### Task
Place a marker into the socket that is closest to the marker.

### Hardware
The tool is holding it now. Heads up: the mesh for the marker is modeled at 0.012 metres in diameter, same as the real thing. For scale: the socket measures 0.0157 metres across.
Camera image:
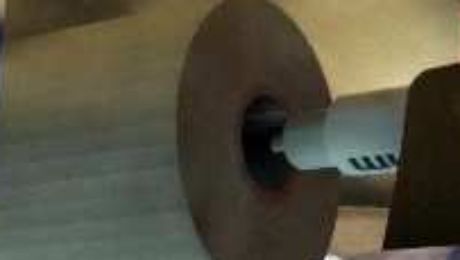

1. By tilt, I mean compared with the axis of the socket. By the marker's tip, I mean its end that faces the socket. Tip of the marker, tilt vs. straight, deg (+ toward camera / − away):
-13°
